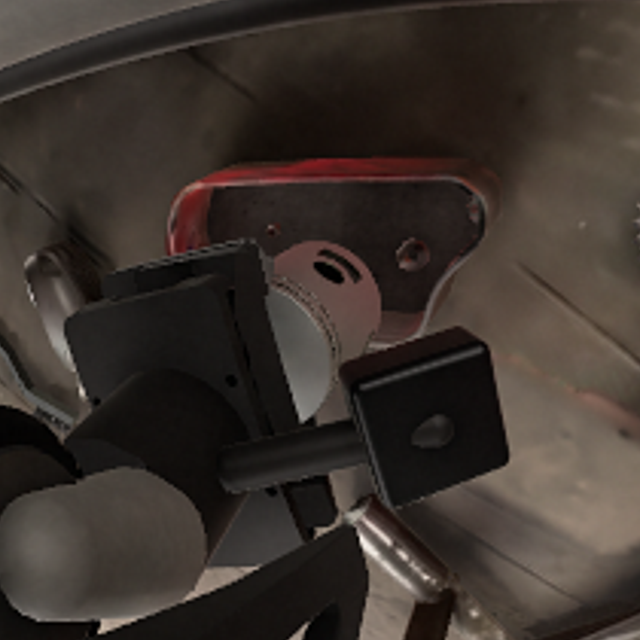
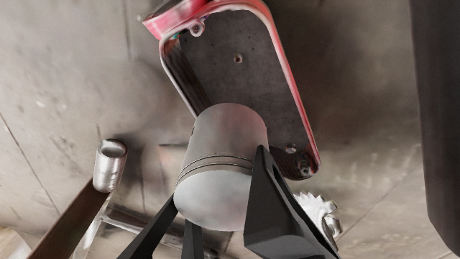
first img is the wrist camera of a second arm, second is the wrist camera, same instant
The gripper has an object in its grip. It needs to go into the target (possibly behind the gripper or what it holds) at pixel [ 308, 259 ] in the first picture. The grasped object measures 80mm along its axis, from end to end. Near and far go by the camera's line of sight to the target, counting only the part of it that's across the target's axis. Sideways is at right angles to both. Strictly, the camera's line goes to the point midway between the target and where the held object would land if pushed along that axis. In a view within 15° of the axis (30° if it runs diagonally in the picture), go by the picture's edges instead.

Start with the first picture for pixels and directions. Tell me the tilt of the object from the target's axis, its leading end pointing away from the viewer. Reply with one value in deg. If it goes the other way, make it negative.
3
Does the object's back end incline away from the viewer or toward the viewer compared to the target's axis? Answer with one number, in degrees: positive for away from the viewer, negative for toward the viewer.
-3
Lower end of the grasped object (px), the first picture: [321, 303]
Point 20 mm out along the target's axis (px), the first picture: [291, 272]
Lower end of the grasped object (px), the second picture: [229, 134]
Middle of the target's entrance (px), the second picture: [249, 119]
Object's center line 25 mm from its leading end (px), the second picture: [228, 153]
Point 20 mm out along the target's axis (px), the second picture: [249, 133]
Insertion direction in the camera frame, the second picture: [0.10, -0.61, 0.78]
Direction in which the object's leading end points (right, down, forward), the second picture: [0.04, -0.61, 0.79]
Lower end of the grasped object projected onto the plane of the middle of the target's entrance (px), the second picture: [230, 132]
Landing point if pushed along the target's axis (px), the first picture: [323, 301]
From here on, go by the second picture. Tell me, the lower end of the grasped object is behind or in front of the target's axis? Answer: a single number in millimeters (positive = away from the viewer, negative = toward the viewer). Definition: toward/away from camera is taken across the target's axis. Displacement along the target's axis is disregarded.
17
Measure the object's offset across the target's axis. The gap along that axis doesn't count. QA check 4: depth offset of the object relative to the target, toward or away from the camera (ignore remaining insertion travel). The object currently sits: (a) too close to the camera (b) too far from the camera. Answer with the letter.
b
